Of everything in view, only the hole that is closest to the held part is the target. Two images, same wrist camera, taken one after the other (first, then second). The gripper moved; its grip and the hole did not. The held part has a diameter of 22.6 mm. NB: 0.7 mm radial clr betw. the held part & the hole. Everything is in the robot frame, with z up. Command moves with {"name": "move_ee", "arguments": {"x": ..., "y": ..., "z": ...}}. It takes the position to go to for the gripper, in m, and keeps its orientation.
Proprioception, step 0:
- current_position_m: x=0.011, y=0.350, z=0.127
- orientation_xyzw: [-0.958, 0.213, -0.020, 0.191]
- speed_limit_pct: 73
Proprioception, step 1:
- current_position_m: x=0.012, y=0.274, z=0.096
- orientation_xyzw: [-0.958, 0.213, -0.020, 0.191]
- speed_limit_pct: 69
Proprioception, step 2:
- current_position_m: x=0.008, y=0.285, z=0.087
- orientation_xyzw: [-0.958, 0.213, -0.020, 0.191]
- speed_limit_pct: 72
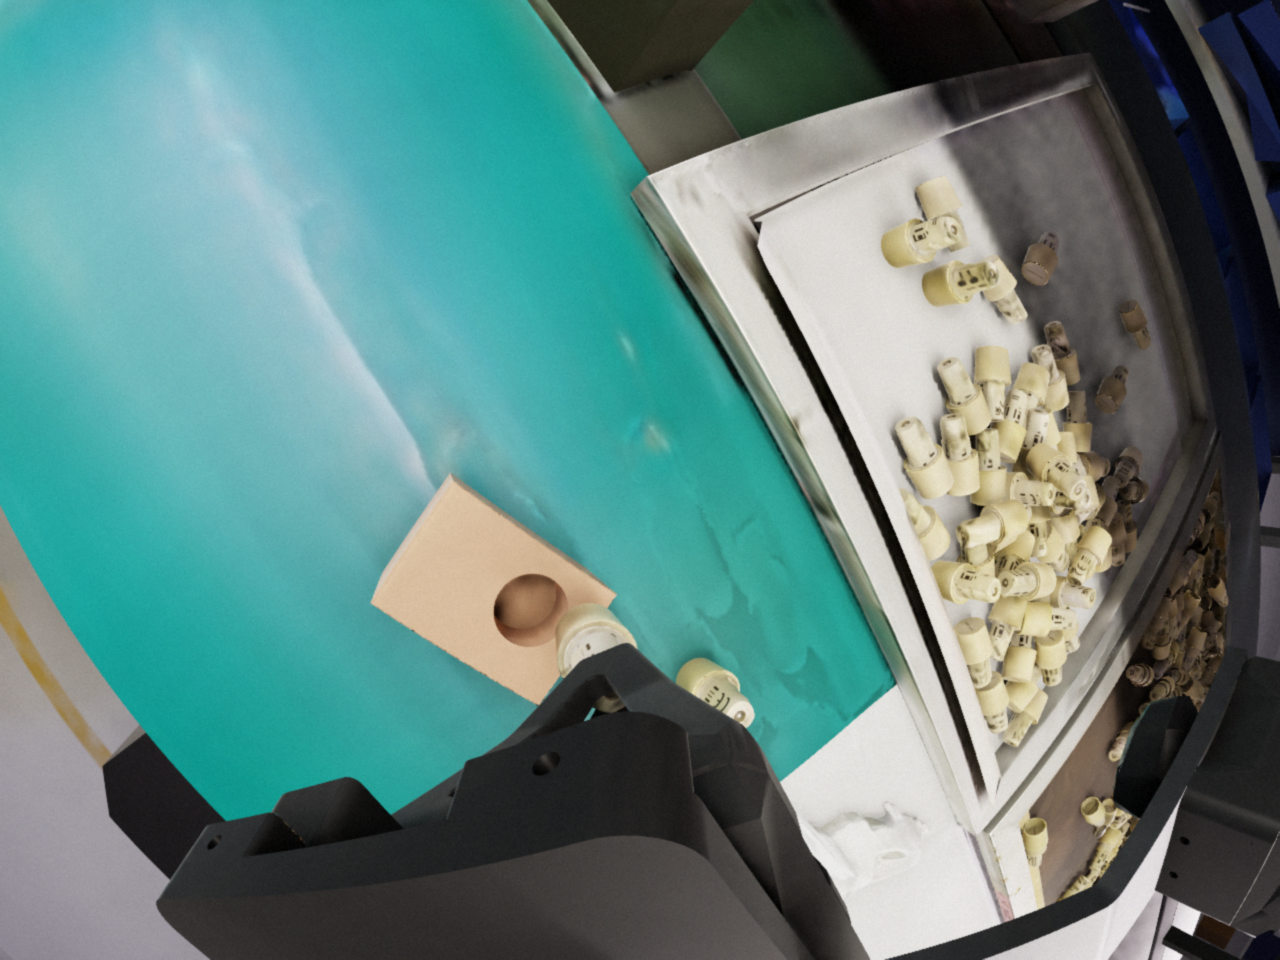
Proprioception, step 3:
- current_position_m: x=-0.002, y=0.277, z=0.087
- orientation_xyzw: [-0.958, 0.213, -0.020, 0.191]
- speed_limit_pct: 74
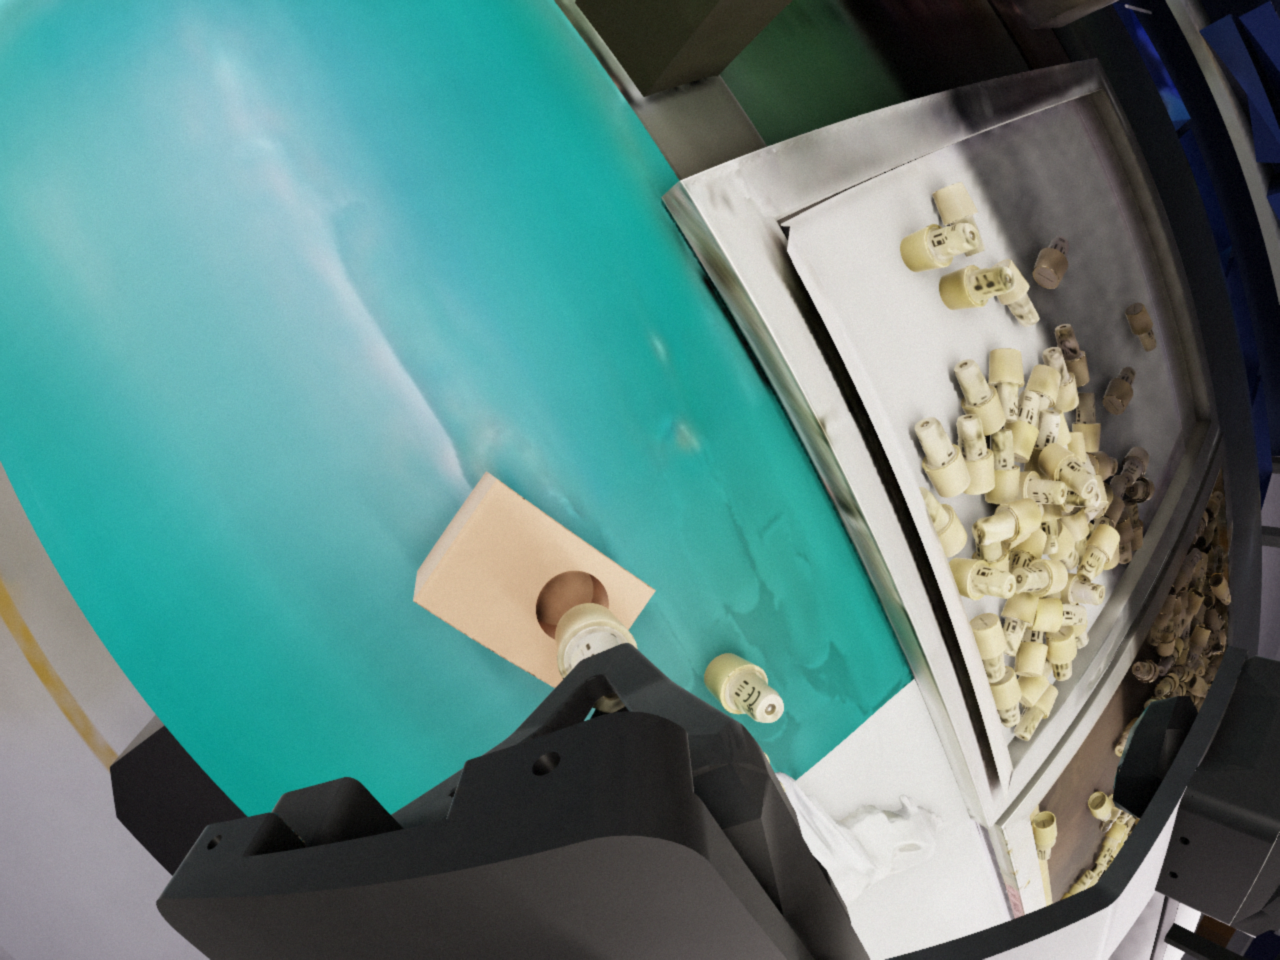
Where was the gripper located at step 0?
x=0.011, y=0.350, z=0.127

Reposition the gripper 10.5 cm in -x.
{"name": "move_ee", "arguments": {"x": -0.107, "y": 0.277, "z": 0.087}}
